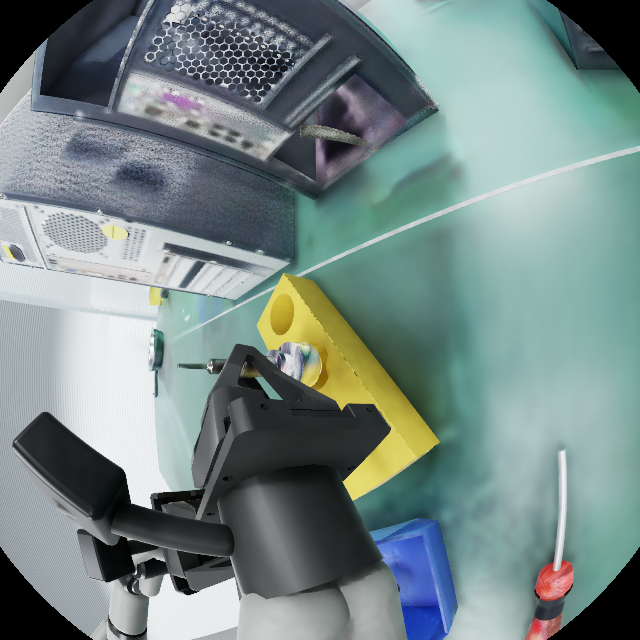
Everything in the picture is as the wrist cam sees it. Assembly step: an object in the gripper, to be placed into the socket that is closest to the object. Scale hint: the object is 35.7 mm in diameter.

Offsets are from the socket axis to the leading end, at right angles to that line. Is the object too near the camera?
Yes
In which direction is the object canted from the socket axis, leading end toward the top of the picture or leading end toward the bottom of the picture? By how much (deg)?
1° up
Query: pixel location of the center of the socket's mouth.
[312, 366]
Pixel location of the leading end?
[310, 364]
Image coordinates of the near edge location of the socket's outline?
[330, 365]
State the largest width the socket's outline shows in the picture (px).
50
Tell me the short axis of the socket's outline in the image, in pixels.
33
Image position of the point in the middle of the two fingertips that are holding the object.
[240, 356]
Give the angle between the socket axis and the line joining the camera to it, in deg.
49
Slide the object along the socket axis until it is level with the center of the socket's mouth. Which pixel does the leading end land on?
[315, 364]
